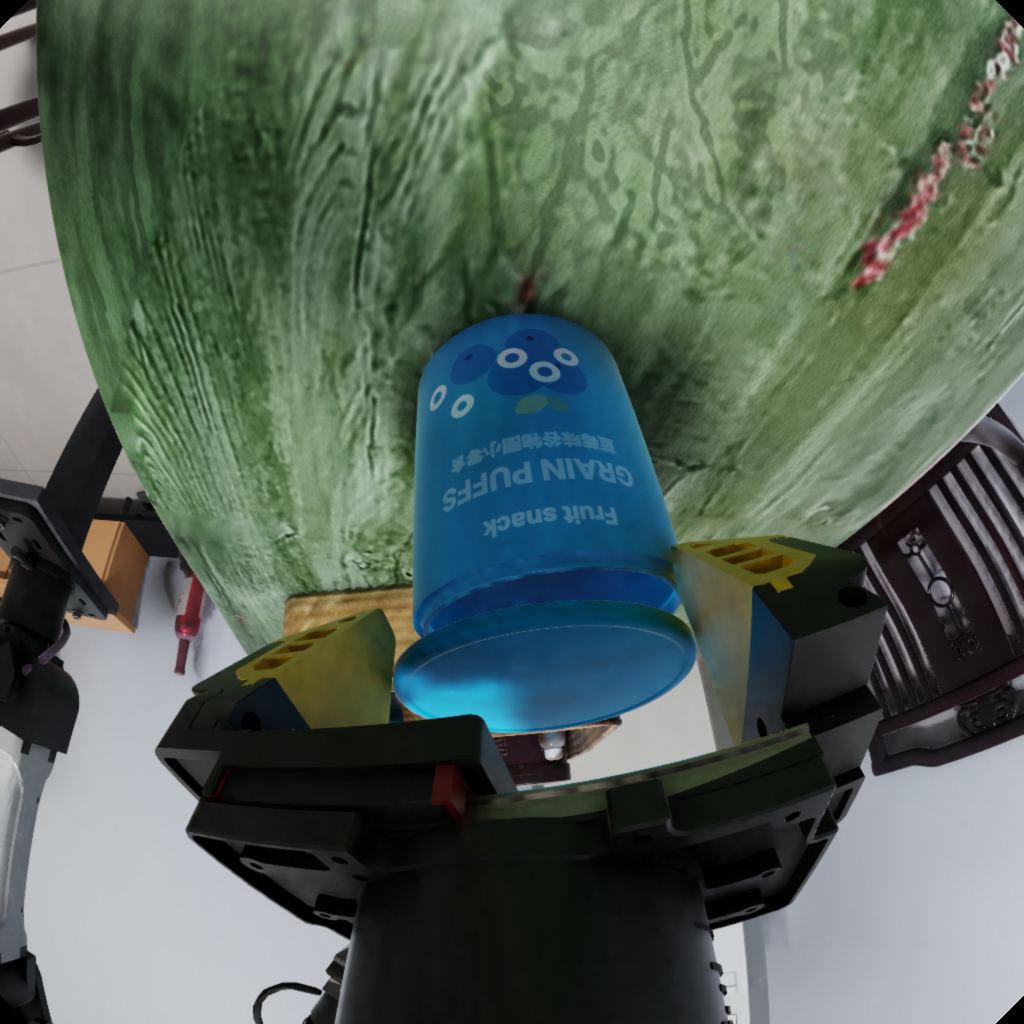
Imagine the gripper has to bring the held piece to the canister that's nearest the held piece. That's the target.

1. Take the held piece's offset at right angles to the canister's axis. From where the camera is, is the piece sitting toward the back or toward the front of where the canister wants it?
back
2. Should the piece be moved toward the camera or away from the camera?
toward the camera
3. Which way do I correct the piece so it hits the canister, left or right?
right
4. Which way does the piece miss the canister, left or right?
left
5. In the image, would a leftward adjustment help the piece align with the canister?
No
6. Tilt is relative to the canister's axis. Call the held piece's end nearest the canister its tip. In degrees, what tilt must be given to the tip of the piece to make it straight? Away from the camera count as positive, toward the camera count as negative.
-8°
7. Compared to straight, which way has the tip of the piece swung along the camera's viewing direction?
Away from the camera
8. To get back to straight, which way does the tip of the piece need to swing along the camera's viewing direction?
Toward the camera
